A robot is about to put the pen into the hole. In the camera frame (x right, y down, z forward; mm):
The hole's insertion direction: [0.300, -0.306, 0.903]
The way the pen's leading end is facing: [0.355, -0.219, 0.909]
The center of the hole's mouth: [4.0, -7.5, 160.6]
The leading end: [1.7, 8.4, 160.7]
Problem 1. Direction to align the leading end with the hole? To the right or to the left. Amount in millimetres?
0.7 mm right
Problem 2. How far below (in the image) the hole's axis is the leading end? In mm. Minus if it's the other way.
15.1
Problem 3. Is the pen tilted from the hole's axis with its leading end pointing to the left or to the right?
right
